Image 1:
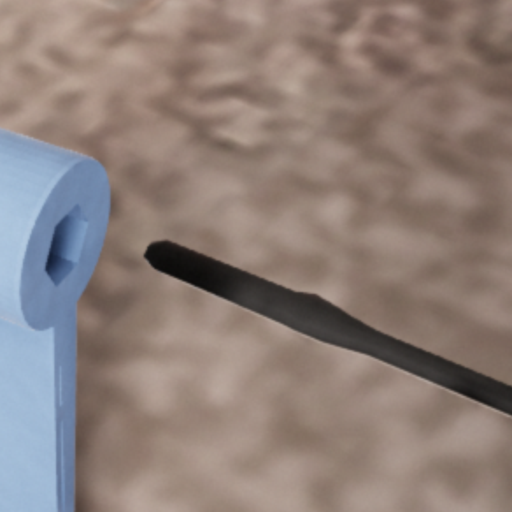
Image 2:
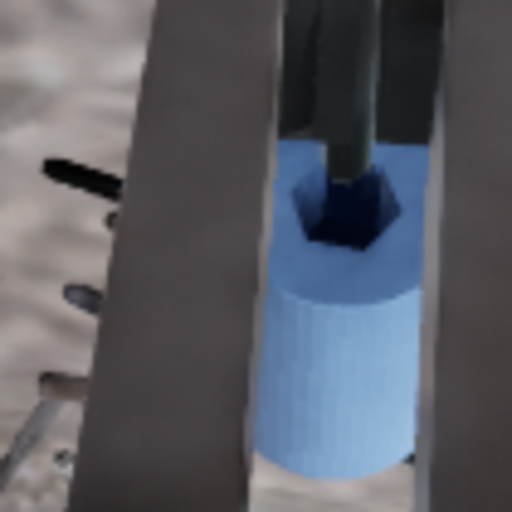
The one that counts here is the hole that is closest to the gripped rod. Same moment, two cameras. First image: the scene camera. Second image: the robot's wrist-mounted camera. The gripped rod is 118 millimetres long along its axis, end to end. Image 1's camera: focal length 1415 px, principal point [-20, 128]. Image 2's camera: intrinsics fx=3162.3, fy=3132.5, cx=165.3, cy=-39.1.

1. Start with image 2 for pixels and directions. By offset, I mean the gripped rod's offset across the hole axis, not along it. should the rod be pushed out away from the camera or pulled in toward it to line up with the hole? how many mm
pushed out away from the camera, 3.6 mm

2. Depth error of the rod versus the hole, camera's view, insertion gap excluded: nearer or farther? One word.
nearer

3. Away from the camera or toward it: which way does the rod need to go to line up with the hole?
away

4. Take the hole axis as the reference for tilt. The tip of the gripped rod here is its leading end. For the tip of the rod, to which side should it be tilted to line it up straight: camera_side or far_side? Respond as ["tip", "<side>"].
["tip", "far_side"]

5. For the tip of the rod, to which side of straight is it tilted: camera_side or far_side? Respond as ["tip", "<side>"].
["tip", "camera_side"]

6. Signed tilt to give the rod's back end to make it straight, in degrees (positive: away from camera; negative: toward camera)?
-5°
